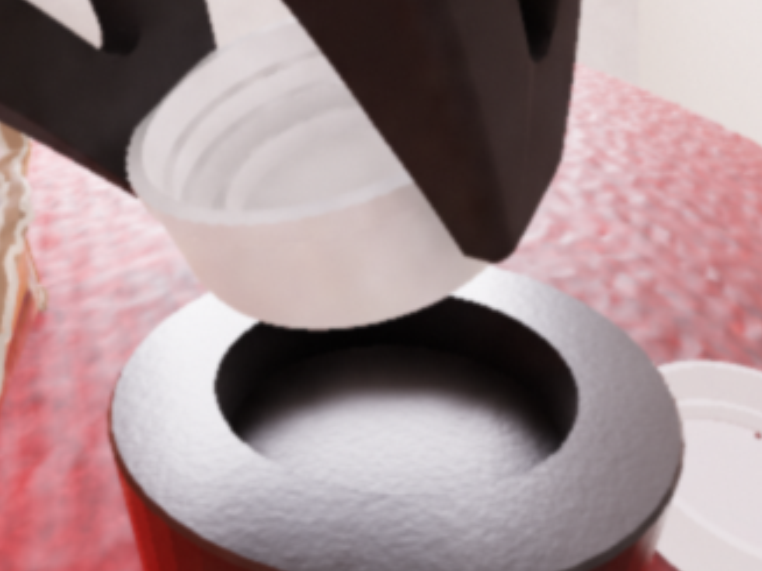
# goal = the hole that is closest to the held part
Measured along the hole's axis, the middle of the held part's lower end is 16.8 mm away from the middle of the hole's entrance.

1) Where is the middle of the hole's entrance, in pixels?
[396, 371]
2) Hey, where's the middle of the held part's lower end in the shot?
[355, 209]
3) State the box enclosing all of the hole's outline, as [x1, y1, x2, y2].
[214, 289, 578, 494]
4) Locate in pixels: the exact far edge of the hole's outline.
[392, 289]
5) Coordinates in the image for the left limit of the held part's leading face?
[198, 243]
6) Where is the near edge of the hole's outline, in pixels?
[399, 494]
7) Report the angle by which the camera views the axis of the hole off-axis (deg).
58°
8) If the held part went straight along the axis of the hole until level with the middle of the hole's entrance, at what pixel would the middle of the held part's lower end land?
[363, 358]
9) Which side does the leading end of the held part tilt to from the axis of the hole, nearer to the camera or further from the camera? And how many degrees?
Further, 18°
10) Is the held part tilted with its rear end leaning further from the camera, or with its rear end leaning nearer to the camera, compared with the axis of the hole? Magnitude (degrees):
Nearer, 18°
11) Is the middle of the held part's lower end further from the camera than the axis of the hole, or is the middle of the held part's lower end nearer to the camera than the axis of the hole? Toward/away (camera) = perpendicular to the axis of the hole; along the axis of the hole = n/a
Further
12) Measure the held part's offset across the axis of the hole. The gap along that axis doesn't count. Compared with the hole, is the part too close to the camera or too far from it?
Too far
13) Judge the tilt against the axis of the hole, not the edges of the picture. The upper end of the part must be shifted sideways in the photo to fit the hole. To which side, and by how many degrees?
Right, 12°
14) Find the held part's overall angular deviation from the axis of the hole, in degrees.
22°
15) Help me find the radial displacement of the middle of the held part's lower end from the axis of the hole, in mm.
4 mm
